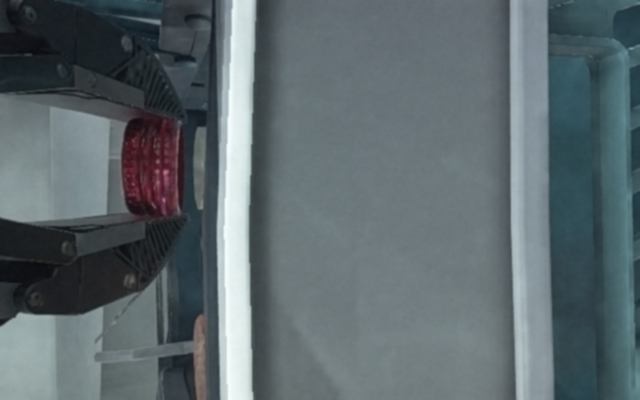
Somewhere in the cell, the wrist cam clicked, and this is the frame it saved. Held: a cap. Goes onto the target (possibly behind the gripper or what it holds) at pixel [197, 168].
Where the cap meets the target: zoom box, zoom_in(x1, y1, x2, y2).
zoom_in(100, 110, 250, 260)
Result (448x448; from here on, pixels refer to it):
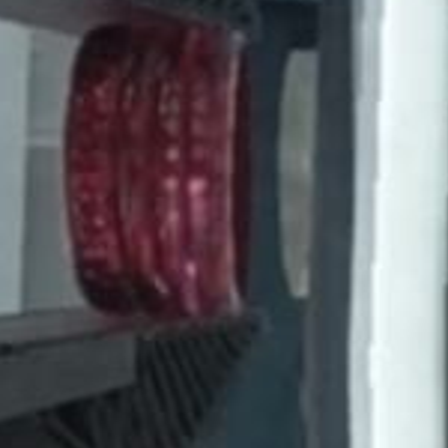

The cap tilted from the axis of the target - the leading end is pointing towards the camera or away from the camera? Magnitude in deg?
Towards, 9°

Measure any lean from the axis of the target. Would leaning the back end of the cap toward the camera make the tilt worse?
No

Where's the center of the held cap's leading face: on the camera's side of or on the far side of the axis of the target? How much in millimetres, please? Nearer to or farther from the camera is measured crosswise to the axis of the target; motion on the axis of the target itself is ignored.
Can't tell exactly from this view: somewhere between 6.0 mm to the camera's side and 8.0 mm to the far side. I'd look again from closer, or from another side.

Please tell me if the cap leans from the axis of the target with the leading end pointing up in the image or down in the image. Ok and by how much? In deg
Down, 1°

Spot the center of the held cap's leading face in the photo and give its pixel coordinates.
(244, 173)

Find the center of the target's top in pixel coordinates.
(291, 175)

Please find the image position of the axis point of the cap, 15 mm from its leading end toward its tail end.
(124, 170)

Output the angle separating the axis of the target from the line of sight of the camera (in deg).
83°

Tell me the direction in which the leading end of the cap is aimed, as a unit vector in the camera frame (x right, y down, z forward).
[0.97, 0.01, 0.23]

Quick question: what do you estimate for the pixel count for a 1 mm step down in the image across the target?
7.4

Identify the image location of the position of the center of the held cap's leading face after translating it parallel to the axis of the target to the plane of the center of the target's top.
(292, 174)
